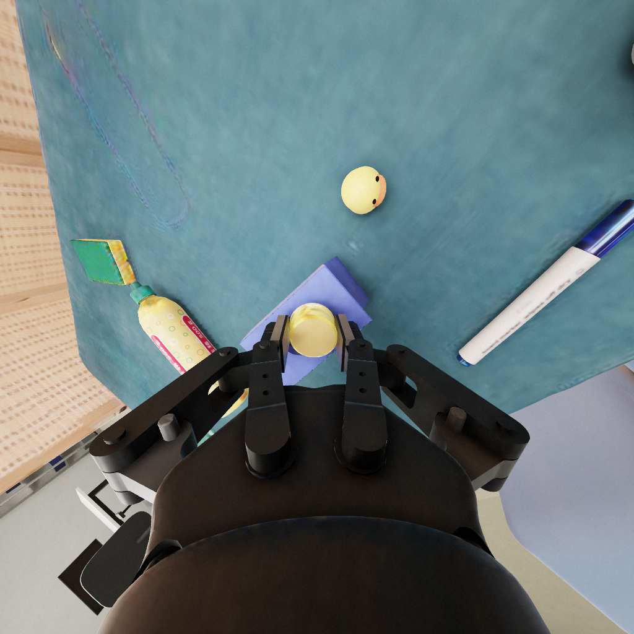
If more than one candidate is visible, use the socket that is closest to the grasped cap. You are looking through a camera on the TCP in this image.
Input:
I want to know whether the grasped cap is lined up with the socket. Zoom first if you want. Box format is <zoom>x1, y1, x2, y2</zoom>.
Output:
<zoom>250, 260, 380, 390</zoom>
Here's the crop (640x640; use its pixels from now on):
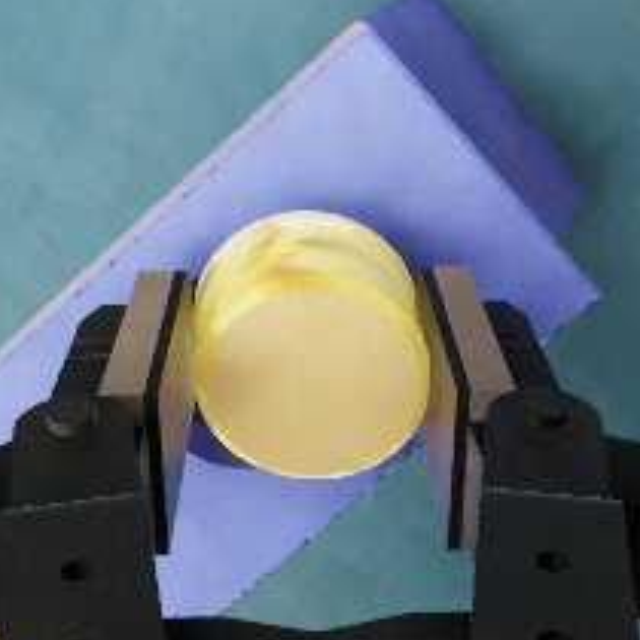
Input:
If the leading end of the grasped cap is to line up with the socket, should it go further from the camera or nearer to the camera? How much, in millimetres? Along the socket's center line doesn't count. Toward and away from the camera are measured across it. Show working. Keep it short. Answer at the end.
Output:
Leading end at (305, 313), socket at (248, 369)
Gap along the axis ≈ 9.1 mm
Pushed straight in, it lands at (305, 297)
Its miss has a component of 75.0 px nearer to the camera
Scale that way ≈ 6.03 px/mm
Offset = 75.0 / 6.03 = 12.4 mm
Answer: Further, 12.4 mm
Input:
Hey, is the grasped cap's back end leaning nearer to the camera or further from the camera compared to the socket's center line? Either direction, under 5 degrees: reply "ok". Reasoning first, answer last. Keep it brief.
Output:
Leading end at (305, 313)
20 mm back along its center line: (309, 376)
If it were straight, that would be at (307, 354)
The difference has a component of 22.9 px further from the camera
At about 7.18 px/mm, that's 22.9 / 7.18 = 3.2 mm
Its back end leans asin(3.2 / 20) = 9° that way, so its leading end points nearer to the camera
Answer: Further
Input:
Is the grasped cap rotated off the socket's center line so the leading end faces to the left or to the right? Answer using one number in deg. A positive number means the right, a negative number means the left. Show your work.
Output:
Leading end at (305, 313)
20 mm back along its center line: (309, 376)
If it were straight, that would be at (307, 354)
The difference has a component of 2.9 px to the right
At about 7.54 px/mm, that's 2.9 / 7.54 = 0.4 mm
Its back end leans asin(0.4 / 20) = 1° that way, so its leading end points to the left
Answer: -1
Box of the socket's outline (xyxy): [139, 266, 356, 468]
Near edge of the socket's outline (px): (252, 263)
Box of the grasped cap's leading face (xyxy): [195, 210, 416, 407]
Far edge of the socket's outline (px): (244, 471)
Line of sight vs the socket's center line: 19 degrees
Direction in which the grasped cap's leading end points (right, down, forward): [-0.04, -0.40, 0.92]
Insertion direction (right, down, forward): [-0.03, -0.24, 0.97]
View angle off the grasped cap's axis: 25 degrees
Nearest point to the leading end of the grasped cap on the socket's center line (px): (246, 389)
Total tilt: 9 degrees
